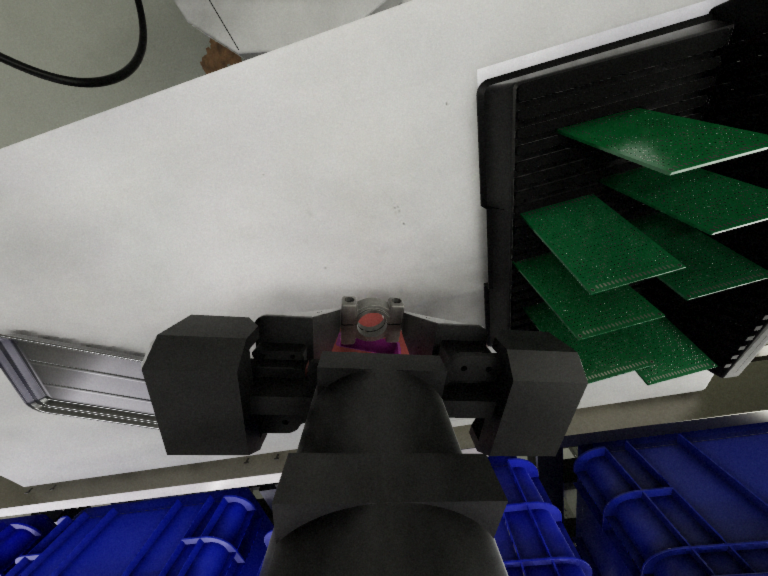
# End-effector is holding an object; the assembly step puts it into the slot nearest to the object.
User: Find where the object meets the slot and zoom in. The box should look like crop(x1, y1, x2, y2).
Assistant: crop(310, 290, 420, 400)
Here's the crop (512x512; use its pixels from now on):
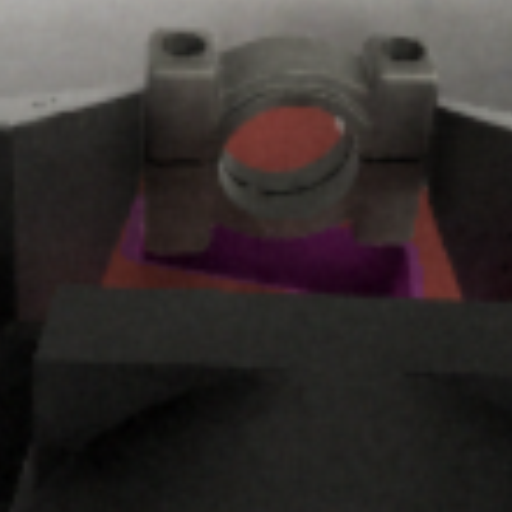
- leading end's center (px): (276, 230)
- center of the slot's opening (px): (278, 250)
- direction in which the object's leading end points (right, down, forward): [-0.10, 0.88, 0.46]
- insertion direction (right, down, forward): [-0.26, 0.85, 0.46]
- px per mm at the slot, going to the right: 5.2
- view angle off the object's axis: 50°
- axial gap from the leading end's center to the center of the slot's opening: 9.6 mm
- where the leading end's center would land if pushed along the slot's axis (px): (265, 268)
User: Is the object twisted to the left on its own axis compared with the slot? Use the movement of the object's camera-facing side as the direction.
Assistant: no
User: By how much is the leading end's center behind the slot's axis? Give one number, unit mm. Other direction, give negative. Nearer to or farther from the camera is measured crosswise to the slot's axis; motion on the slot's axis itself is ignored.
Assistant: -5.9
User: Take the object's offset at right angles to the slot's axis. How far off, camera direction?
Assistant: 5.9 mm too close to the camera.
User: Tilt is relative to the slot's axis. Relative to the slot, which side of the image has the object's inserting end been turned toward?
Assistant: Right
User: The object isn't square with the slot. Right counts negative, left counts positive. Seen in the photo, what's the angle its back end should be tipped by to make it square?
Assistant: -9°
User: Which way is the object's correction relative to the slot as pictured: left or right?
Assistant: Right
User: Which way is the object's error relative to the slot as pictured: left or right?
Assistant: Left
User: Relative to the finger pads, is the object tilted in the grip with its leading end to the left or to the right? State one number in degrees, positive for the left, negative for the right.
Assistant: 1
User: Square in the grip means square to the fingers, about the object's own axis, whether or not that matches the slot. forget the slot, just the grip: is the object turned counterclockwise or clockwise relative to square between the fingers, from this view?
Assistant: counterclockwise
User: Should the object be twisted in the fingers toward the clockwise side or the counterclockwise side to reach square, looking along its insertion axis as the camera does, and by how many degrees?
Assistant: the clockwise side, 7 degrees
